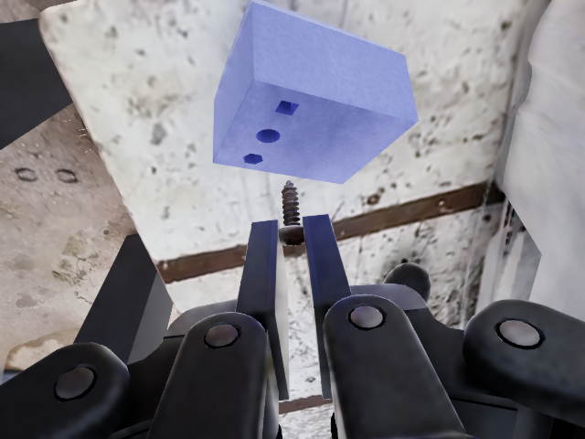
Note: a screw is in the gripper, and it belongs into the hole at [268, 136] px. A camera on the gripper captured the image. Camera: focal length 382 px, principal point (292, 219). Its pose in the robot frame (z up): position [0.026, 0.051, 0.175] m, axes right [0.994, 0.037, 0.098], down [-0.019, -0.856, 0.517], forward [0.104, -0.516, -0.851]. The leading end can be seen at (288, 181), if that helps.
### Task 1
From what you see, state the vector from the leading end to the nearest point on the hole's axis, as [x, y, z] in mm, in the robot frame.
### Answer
[-4.9, 1.0, 0.8]
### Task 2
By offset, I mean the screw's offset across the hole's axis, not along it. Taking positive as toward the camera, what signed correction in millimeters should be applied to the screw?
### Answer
+1.6 mm
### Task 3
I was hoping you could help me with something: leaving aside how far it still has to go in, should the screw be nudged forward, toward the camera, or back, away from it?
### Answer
forward
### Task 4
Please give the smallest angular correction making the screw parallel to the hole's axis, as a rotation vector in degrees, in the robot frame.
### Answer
[1, 0, 0]
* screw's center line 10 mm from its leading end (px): (290, 216)
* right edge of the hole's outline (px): (280, 135)
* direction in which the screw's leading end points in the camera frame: [-0.06, -0.92, 0.38]
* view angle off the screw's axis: 62°
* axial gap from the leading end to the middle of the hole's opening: 12.9 mm
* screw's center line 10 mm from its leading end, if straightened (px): (290, 216)
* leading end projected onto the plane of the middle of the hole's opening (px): (286, 138)
